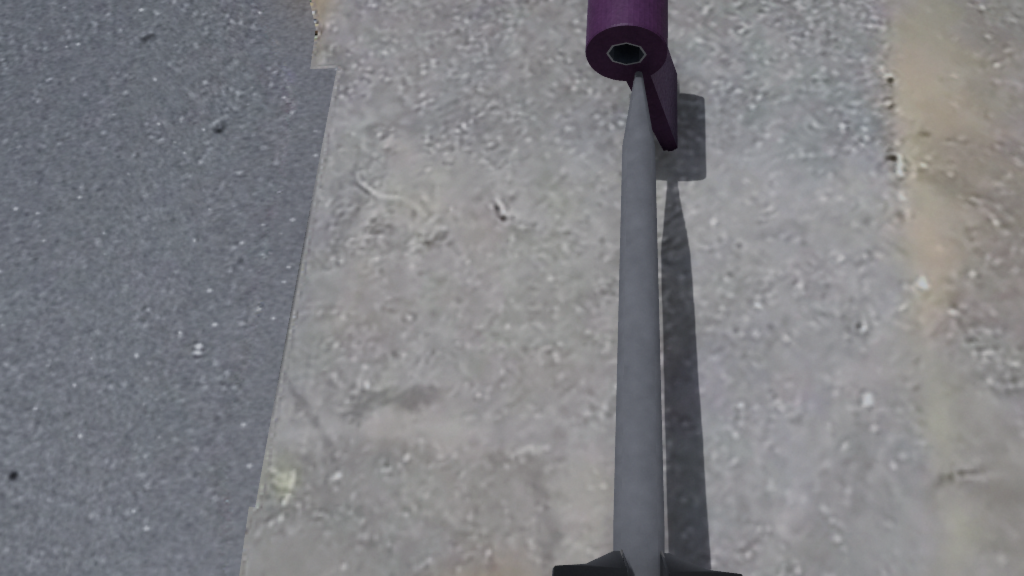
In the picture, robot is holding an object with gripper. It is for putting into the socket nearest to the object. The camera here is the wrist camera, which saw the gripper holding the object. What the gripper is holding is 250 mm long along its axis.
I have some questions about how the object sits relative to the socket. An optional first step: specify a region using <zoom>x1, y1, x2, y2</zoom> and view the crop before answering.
<zoom>550, 30, 730, 210</zoom>
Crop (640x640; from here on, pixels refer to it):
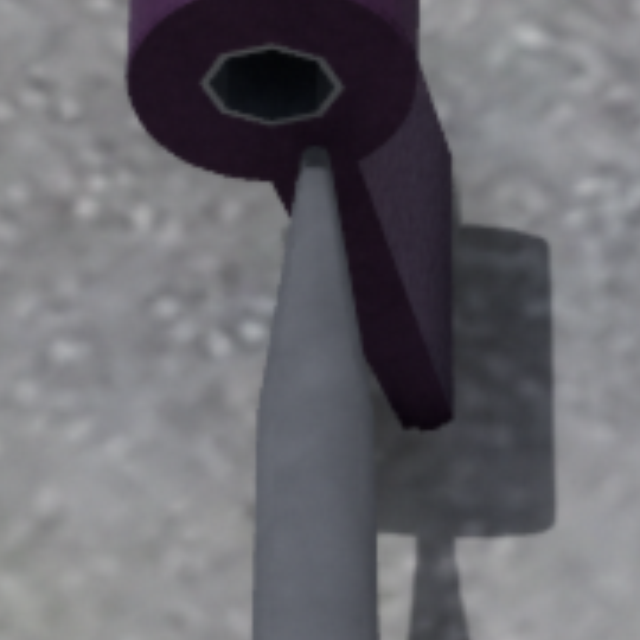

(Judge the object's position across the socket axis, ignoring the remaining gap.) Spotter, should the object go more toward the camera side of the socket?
Yes

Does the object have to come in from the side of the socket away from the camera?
Yes

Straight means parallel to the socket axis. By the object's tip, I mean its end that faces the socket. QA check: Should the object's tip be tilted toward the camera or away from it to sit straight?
The tip should be tilted 4° toward the camera.

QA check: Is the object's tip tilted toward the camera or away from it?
The tip is tilted 4° away from the camera.
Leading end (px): (315, 155)
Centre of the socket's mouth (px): (271, 85)
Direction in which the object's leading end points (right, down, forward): [0.06, -0.82, 0.58]
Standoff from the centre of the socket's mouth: 0.9 mm
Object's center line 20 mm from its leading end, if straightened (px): (311, 373)
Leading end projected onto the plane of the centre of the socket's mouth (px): (315, 146)
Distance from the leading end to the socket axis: 7.2 mm
